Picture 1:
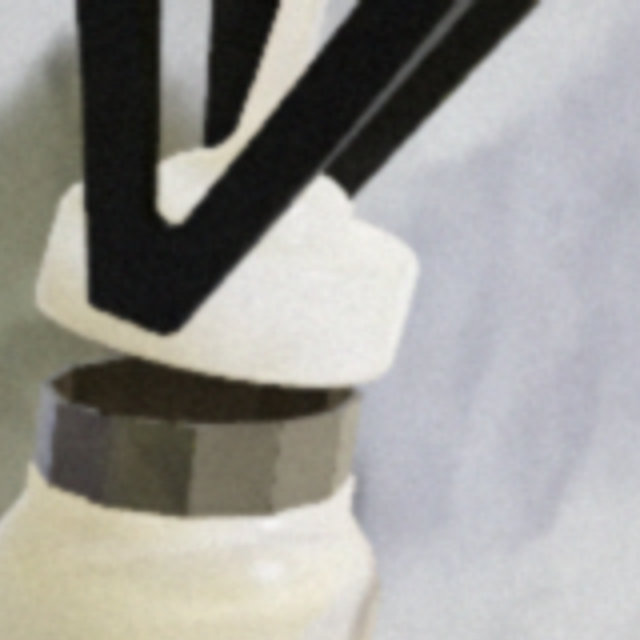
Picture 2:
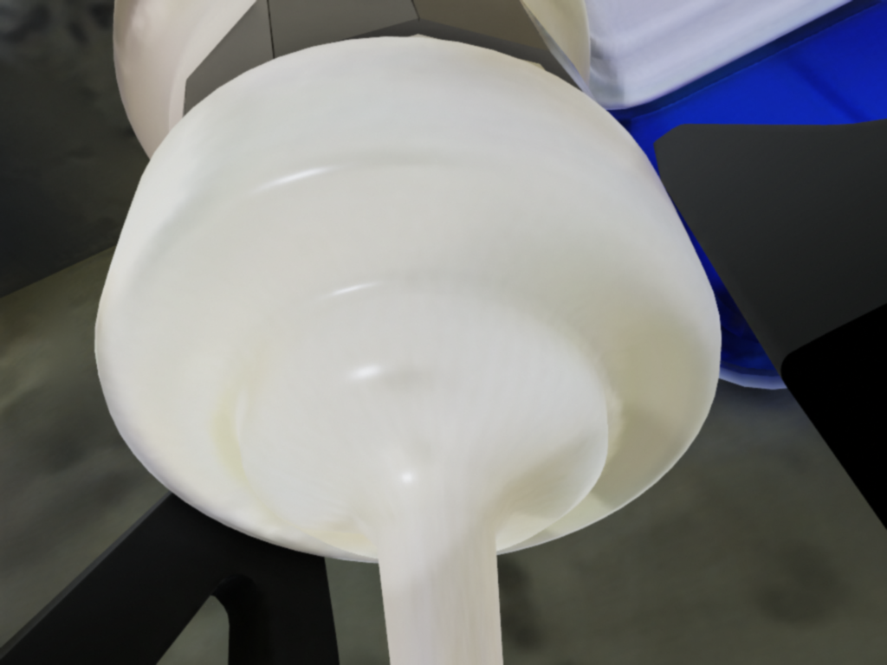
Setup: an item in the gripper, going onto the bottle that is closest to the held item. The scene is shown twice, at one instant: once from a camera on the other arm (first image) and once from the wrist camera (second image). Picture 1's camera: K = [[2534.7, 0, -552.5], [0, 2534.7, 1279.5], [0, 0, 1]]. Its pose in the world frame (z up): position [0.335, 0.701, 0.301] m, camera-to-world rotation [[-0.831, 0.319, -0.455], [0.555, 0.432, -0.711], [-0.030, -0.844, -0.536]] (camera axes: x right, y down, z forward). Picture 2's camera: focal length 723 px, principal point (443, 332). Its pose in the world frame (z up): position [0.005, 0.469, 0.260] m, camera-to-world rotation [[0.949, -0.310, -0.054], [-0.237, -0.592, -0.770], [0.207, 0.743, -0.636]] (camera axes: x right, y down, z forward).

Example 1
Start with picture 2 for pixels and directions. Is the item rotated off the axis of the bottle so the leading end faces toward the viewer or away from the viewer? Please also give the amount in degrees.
7 degrees away

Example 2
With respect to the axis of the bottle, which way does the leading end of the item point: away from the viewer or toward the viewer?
Away

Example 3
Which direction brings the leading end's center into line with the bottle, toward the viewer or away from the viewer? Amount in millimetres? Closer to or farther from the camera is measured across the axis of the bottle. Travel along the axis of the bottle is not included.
0.1 mm away

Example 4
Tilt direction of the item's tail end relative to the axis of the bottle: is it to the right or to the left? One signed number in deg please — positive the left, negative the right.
+6

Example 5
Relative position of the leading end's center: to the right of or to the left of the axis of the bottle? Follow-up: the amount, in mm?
0.7 mm left

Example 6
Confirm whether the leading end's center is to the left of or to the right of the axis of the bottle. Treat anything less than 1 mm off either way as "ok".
ok

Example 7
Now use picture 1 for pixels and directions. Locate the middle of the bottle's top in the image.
(199, 387)

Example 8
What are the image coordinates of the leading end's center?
(209, 333)

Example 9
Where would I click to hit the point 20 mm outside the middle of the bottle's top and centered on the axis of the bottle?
(215, 256)

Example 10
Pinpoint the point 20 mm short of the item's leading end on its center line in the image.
(246, 202)

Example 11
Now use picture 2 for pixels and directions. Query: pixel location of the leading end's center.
(415, 291)

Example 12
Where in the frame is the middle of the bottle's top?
(407, 239)

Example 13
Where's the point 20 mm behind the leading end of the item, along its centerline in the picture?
(429, 443)

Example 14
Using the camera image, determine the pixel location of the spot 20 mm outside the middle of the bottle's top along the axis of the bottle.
(444, 378)

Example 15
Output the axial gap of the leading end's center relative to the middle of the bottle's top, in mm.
8.3

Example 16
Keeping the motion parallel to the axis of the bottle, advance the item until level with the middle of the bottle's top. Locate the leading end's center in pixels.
(401, 240)

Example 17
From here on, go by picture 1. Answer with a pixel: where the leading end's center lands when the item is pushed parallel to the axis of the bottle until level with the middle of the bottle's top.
(202, 386)
